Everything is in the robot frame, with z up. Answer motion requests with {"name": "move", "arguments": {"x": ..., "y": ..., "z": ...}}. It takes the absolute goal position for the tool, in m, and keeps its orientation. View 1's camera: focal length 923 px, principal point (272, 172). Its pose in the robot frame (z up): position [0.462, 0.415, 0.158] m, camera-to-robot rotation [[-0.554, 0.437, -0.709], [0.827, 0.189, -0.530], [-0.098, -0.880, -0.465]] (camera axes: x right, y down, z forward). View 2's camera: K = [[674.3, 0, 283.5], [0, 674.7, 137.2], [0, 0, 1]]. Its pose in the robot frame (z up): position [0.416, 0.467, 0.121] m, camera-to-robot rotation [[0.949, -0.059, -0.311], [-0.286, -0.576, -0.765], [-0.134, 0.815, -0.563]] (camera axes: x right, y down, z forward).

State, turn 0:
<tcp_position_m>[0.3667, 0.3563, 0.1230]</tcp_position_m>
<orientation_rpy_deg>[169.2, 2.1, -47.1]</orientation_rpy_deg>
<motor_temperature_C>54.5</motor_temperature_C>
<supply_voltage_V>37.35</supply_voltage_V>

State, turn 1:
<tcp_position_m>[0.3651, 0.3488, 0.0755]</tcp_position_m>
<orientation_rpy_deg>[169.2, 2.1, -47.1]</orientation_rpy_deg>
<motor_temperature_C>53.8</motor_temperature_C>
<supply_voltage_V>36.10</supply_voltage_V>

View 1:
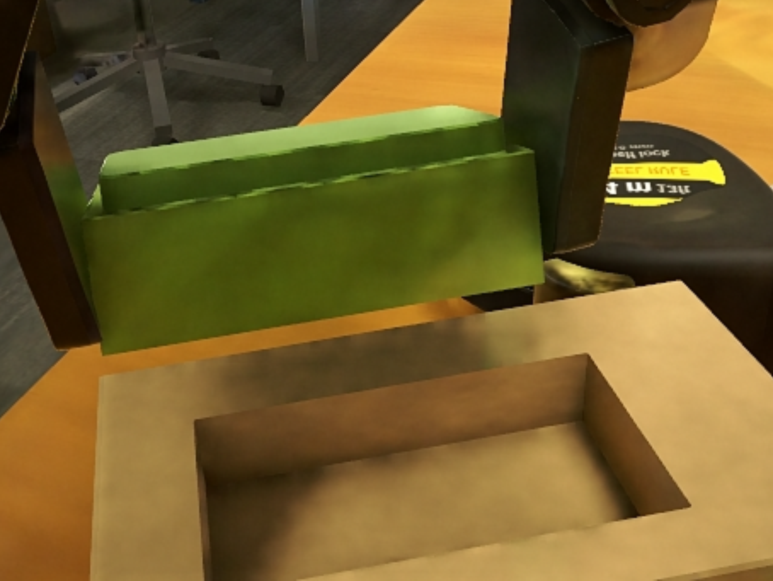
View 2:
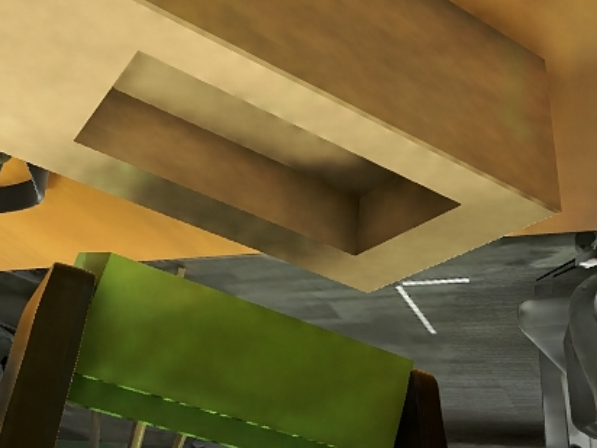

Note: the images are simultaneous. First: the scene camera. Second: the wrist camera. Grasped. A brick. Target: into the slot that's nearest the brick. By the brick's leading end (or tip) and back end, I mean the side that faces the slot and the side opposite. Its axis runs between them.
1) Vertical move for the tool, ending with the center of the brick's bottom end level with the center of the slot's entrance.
{"name": "move", "arguments": {"x": 0.3651, "y": 0.3488, "z": 0.0593}}

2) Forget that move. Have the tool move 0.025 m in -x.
{"name": "move", "arguments": {"x": 0.3401, "y": 0.3488, "z": 0.0755}}
